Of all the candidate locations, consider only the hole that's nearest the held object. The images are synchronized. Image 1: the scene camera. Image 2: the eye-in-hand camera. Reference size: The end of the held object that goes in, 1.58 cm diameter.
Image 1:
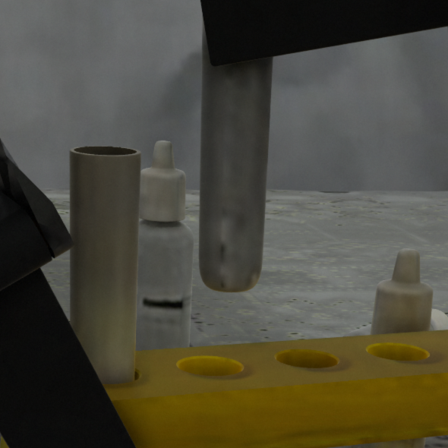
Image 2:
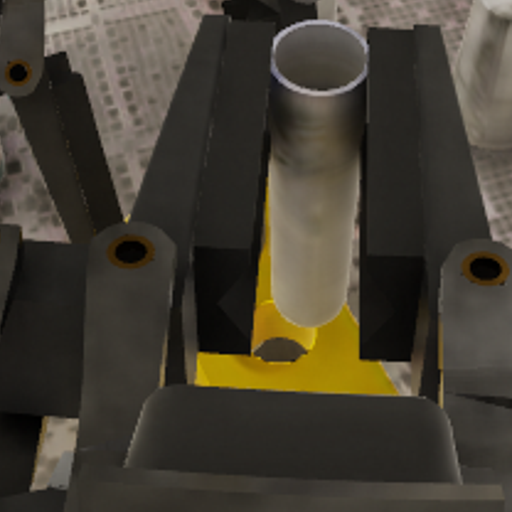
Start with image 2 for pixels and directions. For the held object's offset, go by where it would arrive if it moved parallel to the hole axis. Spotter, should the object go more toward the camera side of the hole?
No

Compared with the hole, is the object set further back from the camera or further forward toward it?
Further forward

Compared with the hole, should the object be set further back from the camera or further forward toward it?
Further back

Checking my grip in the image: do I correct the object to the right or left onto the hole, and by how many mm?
Left, 6.4 mm

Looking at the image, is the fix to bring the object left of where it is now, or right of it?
The fix is to bring it left.
